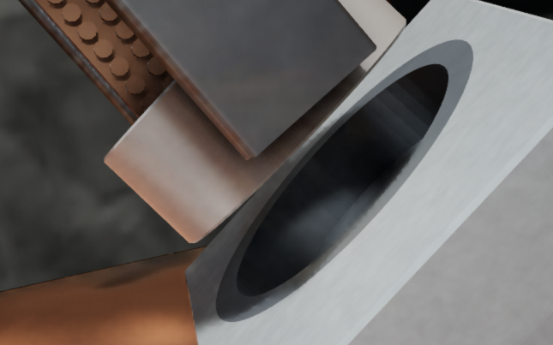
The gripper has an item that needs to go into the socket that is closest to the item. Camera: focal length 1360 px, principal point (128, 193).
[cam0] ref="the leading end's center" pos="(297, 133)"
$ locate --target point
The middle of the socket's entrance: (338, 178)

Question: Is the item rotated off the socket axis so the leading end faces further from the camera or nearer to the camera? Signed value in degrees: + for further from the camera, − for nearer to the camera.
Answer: -8
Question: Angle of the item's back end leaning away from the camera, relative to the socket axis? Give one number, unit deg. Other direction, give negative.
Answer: +8
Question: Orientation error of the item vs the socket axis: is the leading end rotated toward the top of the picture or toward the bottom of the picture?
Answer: Down
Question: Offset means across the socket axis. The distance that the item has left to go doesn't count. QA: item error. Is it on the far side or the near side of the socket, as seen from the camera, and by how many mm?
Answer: Near side, 7 mm
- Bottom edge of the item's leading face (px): (190, 243)
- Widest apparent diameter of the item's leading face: 309 px
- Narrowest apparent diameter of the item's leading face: 21 px
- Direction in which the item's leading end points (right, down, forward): [0.72, 0.69, 0.01]
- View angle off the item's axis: 86°
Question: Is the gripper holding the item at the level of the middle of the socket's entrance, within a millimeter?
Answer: No
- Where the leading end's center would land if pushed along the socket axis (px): (351, 181)
